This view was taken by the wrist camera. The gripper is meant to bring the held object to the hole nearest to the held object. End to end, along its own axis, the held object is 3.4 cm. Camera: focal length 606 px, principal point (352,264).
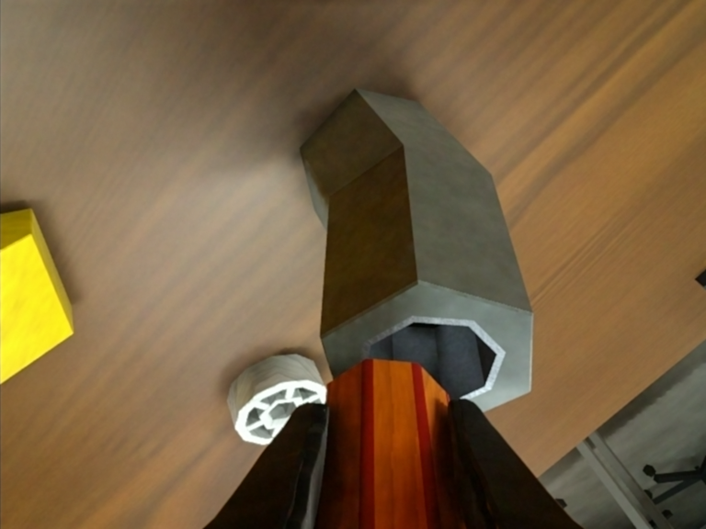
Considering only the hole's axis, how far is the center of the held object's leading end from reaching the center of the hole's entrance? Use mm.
7 mm

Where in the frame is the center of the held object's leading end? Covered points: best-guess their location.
(384,408)

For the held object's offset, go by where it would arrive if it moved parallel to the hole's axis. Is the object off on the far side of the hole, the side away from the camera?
Yes

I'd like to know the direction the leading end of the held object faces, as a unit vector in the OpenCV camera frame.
[0.02, -0.47, 0.88]

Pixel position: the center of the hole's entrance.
(429,366)

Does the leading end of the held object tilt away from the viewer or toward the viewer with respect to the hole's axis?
Away

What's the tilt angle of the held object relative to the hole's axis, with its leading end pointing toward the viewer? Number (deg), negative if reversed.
-13

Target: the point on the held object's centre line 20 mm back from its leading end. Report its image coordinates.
(387,501)

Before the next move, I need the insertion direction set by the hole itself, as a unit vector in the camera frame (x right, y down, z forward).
[0.01, -0.65, 0.76]

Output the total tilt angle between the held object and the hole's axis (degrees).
13 degrees
